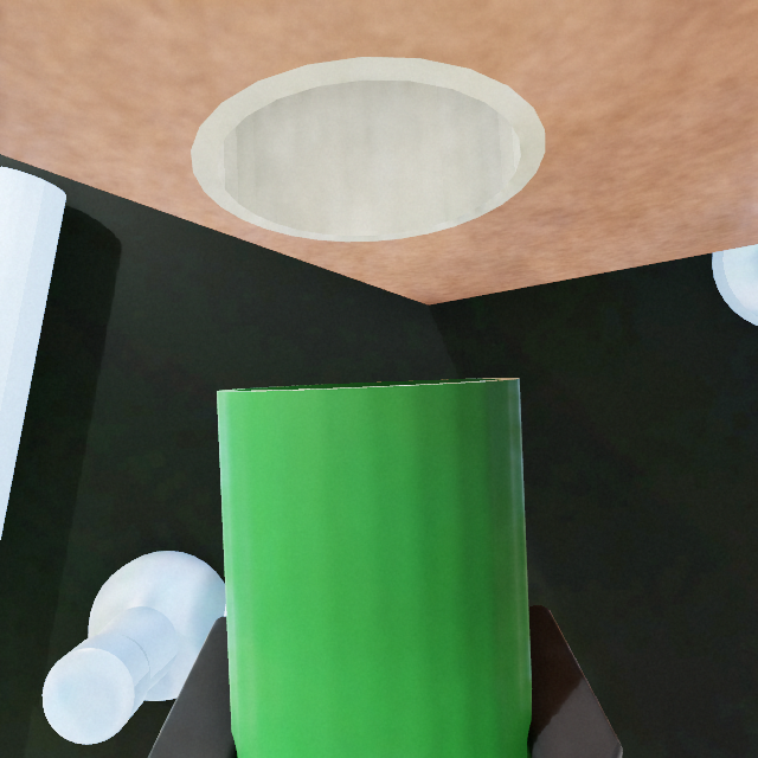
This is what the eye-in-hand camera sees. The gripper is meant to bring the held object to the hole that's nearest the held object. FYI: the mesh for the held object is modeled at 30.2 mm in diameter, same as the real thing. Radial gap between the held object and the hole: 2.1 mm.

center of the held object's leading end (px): (368, 384)
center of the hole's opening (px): (369, 181)
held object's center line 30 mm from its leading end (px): (380, 668)
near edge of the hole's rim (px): (366, 79)
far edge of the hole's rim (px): (371, 235)
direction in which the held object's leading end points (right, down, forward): [-0.04, -1.00, -0.01]
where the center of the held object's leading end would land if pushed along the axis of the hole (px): (356, 159)
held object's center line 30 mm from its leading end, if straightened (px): (384, 680)
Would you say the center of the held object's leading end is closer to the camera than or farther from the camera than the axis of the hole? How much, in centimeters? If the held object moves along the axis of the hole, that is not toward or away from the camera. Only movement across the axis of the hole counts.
closer, 0.52 cm
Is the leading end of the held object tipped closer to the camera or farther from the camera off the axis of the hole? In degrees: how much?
closer, 4 degrees
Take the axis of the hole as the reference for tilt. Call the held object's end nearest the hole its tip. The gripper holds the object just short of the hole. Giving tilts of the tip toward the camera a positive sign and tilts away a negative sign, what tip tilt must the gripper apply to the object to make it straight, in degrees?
-4°
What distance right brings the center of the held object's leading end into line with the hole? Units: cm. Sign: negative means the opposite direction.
0.13
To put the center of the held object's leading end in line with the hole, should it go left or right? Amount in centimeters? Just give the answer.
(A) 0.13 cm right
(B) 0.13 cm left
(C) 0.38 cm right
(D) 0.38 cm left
A
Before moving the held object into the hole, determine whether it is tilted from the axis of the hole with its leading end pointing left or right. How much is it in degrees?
right, 1 degree
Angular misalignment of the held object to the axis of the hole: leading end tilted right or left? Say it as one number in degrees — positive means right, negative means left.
1
